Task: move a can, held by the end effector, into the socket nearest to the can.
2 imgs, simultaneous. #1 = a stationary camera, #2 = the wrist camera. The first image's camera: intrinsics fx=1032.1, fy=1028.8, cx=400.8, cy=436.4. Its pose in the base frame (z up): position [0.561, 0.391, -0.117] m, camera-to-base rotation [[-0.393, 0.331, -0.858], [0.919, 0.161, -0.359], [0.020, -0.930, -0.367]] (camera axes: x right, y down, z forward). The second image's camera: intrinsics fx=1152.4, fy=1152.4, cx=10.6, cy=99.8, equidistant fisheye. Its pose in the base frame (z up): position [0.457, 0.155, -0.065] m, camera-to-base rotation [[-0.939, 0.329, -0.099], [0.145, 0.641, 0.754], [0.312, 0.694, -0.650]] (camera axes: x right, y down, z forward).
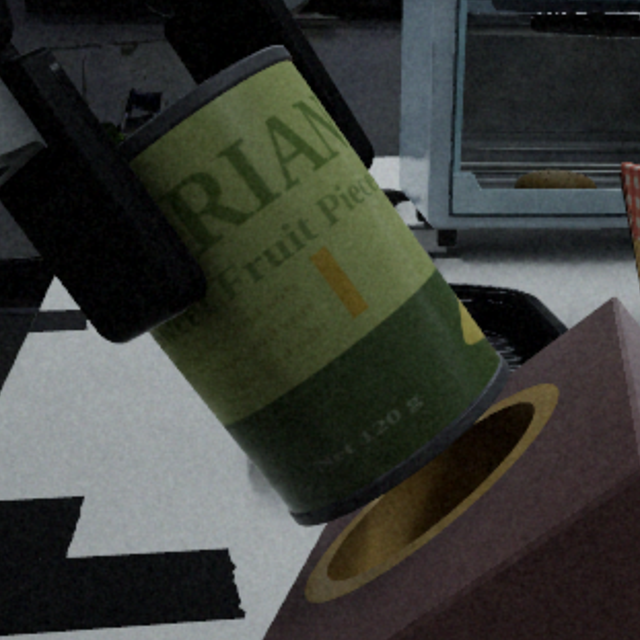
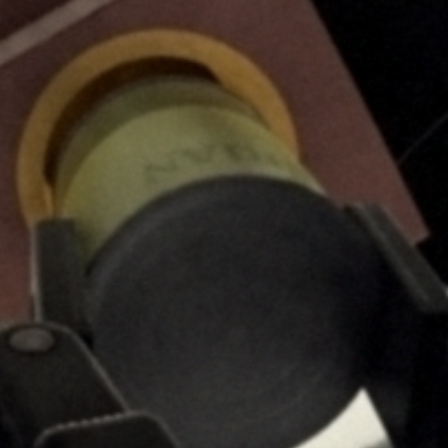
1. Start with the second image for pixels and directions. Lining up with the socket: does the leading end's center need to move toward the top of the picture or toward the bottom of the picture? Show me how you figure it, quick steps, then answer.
Leading end at [170, 192], socket at [160, 172]
Gap along the axis ≈ 9.3 mm
Pushed straight in, it lands at [163, 181]
Its miss has a component of 8.7 px toward the bottom of the picture
Scale that way ≈ 5.1 px/mm
Offset = 8.7 / 5.1 = 1.7 mm
So: Up

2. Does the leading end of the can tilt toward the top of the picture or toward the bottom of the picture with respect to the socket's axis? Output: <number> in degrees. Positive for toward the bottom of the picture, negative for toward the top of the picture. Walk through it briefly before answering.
Leading end at [170, 192]
50 mm back along its center line: [219, 299]
If it were straight, that would be at [220, 269]
The difference has a component of 30.9 px toward the bottom of the picture
At about 6.67 px/mm, that's 30.9 / 6.67 = 4.6 mm
Its back end leans asin(4.6 / 50) = 5° that way, so its leading end points toward the top of the picture
So: -5
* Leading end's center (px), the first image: [401, 442]
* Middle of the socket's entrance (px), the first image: [428, 488]
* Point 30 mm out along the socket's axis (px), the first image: [312, 353]
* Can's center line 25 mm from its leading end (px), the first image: [310, 321]
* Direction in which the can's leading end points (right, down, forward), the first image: [0.58, 0.78, 0.22]
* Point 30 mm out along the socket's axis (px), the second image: [184, 209]
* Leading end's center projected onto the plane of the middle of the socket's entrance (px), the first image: [436, 483]

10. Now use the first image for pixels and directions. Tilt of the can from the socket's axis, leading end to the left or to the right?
Left
